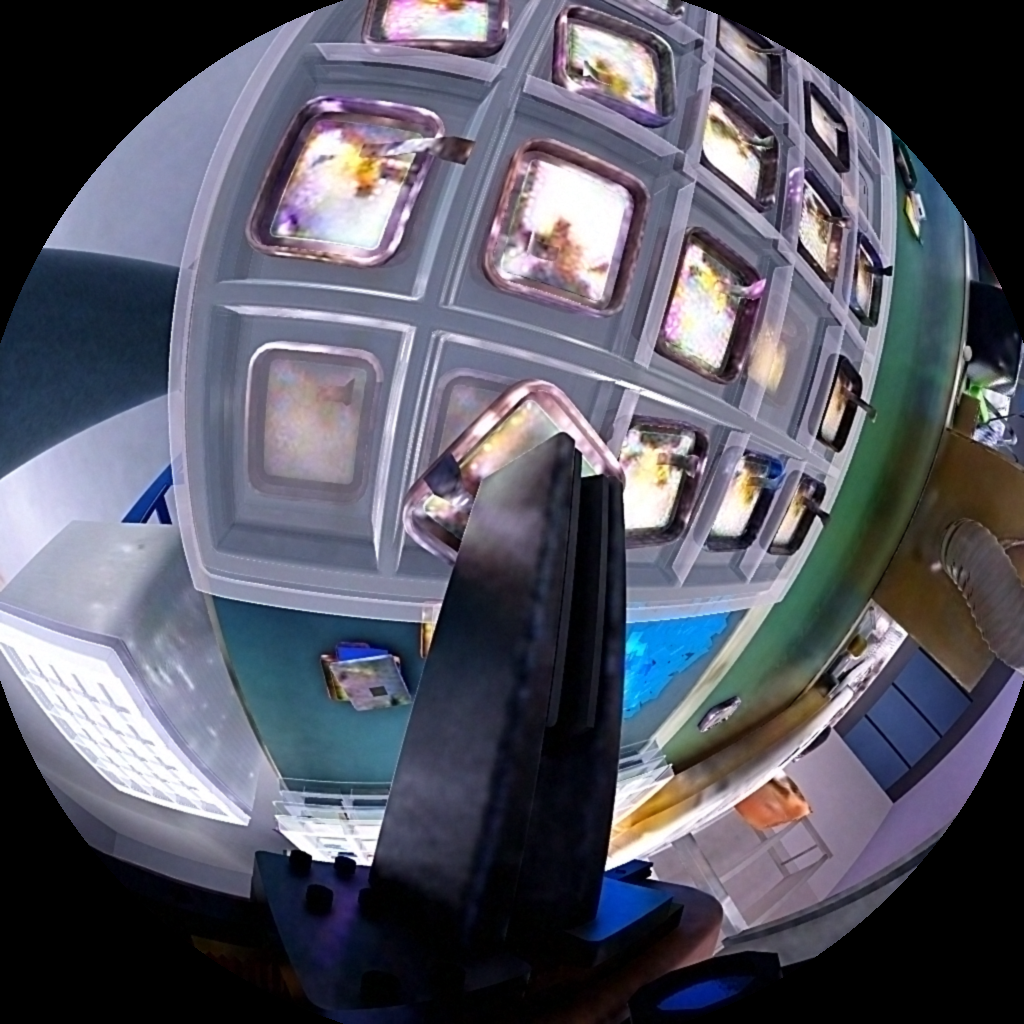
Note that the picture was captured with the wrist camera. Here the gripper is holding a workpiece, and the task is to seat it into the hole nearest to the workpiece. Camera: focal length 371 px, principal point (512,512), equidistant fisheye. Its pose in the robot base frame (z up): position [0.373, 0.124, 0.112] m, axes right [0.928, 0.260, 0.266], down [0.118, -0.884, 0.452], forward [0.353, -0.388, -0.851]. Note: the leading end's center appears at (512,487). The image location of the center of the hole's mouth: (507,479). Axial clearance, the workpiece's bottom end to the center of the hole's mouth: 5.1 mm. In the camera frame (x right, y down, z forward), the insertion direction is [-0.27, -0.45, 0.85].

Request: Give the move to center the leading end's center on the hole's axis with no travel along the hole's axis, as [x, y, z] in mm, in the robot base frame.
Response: [0.1, 0.2, 0.0]
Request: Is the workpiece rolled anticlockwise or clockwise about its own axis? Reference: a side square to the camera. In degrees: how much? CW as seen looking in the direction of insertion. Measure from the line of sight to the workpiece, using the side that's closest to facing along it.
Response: Anticlockwise, 10.4°
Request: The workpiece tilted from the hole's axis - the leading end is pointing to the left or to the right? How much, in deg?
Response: Left, 0.9°
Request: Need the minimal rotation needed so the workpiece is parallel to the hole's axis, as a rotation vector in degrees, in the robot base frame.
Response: [0, -1, 0]
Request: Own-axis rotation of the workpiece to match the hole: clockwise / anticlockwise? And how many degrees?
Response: Anticlockwise, 32.1°
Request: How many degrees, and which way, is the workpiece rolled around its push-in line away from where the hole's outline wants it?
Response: 32.1° clockwise.
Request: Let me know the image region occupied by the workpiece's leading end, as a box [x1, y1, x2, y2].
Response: [390, 364, 617, 584]
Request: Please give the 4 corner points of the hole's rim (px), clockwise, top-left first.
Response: (440,329), (626,382), (554,584), (395,574)
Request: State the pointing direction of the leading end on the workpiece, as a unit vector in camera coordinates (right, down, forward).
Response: [-0.28, -0.46, 0.84]
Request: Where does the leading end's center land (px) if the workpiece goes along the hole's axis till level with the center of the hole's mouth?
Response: (507,479)
